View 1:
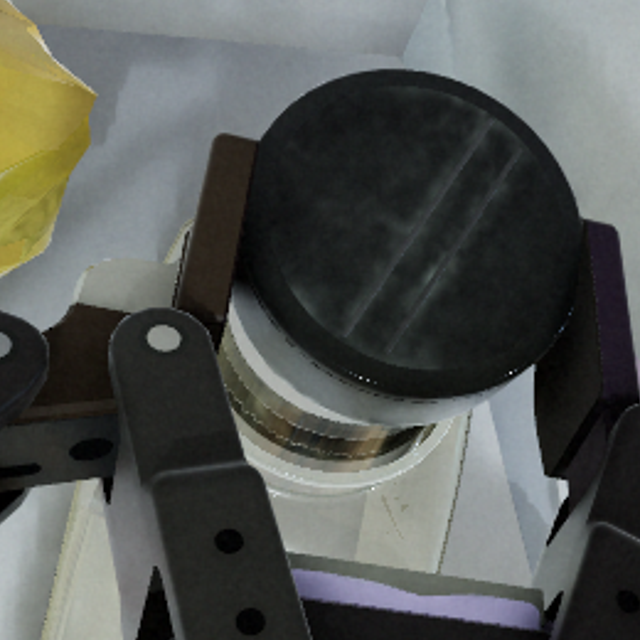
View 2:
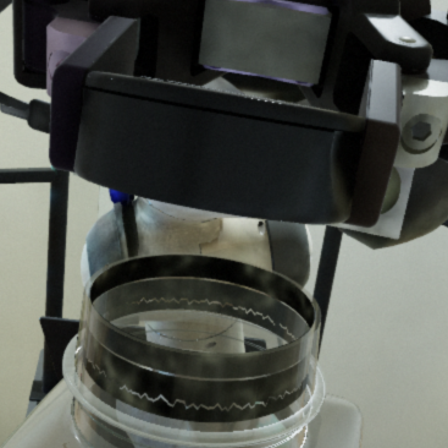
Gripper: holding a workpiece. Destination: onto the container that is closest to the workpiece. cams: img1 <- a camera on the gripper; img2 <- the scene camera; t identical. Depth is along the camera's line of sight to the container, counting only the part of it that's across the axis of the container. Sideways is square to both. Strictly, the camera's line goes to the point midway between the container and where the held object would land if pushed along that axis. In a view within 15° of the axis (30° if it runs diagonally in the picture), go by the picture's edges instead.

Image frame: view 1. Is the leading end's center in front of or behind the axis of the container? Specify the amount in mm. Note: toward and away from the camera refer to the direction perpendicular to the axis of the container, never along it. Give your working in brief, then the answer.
View 1: leading end at [391, 267], container at [351, 310]
View 2: leading end at [211, 193], container at [202, 298]
Let g be the gap along the axis, d the offset away from view 1's camera, and s the offset to the right in view 1
s ≈ 2.3 mm
In view 1 it looks 9.4 mm out along the axis: 0.57 g + 0.82 d - 0.01 s = 9.4
In view 2 it looks 20.7 mm out along the axis: 0.91 g - 0.38 d + 0.18 s = 20.7
Solving: g = 21.0 mm, d = -3.1 mm
Final answer: in front, 3.1 mm

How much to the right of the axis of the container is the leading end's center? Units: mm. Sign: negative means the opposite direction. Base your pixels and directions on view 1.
2.3

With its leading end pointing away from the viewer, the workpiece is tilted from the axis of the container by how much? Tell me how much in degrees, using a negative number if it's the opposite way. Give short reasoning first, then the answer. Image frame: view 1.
Leading end at [391, 267]
10 mm back along its center line: [406, 245]
If it were straight, that would be at [410, 234]
The difference has a component of 10.2 px toward the viewer
At about 4.84 px/mm, that's 10.2 / 4.84 = 2.1 mm
Its top leans asin(2.1 / 10) = 12° that way, so its leading end points away from the viewer
Final answer: 12
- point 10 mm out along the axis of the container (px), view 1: [367, 281]
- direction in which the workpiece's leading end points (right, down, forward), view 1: [-0.31, 0.35, 0.88]
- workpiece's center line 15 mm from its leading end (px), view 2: [224, 116]
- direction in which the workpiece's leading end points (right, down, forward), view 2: [-0.16, 0.96, 0.24]
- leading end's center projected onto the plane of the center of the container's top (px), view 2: [199, 290]
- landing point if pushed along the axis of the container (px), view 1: [356, 328]
